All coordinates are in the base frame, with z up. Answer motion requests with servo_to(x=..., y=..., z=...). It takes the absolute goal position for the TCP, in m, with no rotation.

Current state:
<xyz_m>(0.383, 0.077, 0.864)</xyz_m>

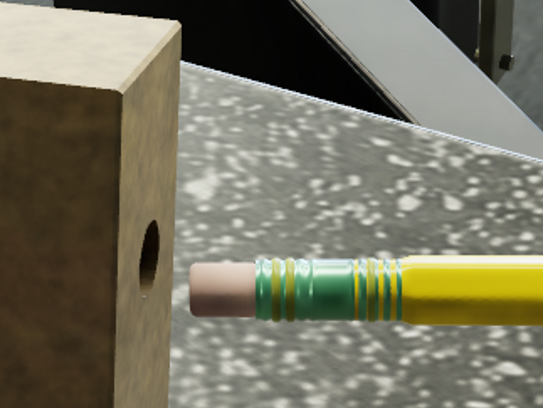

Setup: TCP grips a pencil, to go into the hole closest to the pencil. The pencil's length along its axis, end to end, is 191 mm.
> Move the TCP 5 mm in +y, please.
servo_to(x=0.383, y=0.082, z=0.864)
